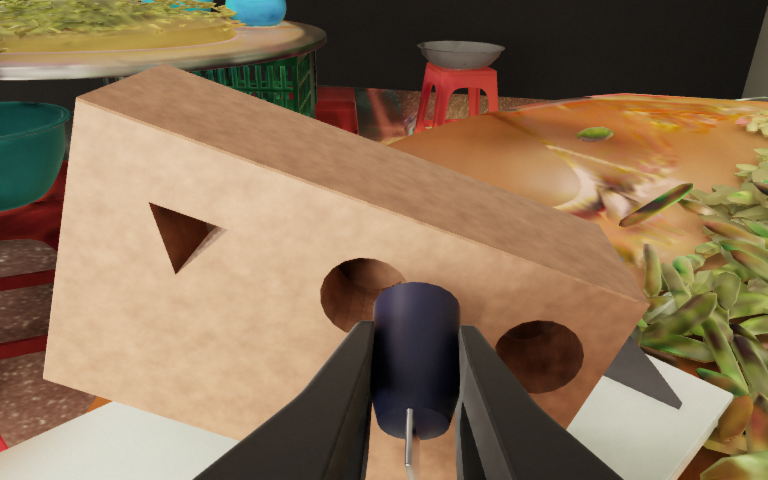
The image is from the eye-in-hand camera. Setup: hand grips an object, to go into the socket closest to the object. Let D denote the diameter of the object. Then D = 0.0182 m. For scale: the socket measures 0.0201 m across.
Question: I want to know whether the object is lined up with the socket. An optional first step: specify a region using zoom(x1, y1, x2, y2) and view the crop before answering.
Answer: zoom(250, 120, 610, 480)
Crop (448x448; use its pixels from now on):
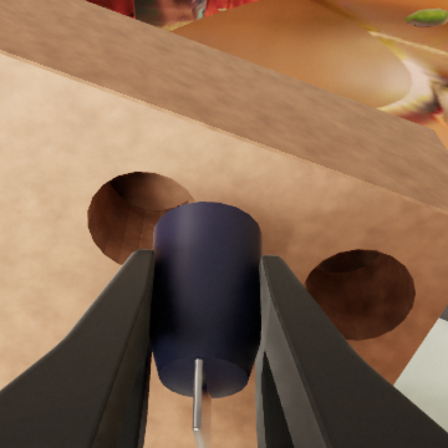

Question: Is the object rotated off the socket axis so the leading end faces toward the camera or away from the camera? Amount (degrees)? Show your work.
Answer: Leading end at (207, 236)
30 mm back along its center line: (202, 406)
If it were straight, that would be at (203, 358)
The difference has a component of 57.3 px away from the camera
At about 5.58 px/mm, that's 57.3 / 5.58 = 10.3 mm
Its rear end leans asin(10.3 / 30) = 20° that way, so its leading end points toward the camera
Final answer: Toward, 20 deg

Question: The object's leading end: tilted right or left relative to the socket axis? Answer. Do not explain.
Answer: Left

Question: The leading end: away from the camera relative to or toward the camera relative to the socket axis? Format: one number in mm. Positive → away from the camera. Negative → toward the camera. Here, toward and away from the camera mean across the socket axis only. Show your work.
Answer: Leading end at (207, 236), socket at (144, 222)
Gap along the axis ≈ 3.8 mm
Pushed straight in, it lands at (207, 224)
Its miss has a component of 5.2 px toward the camera
Scale that way ≈ 4.89 px/mm
Offset = 5.2 / 4.89 = 1.1 mm
Final answer: -1.1

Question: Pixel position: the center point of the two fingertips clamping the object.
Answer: (206, 281)

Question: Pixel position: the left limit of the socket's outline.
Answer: (86, 216)

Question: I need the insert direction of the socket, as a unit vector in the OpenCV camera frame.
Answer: [0.07, -0.43, 0.90]

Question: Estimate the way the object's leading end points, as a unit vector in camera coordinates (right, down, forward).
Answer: [0.06, -0.72, 0.70]
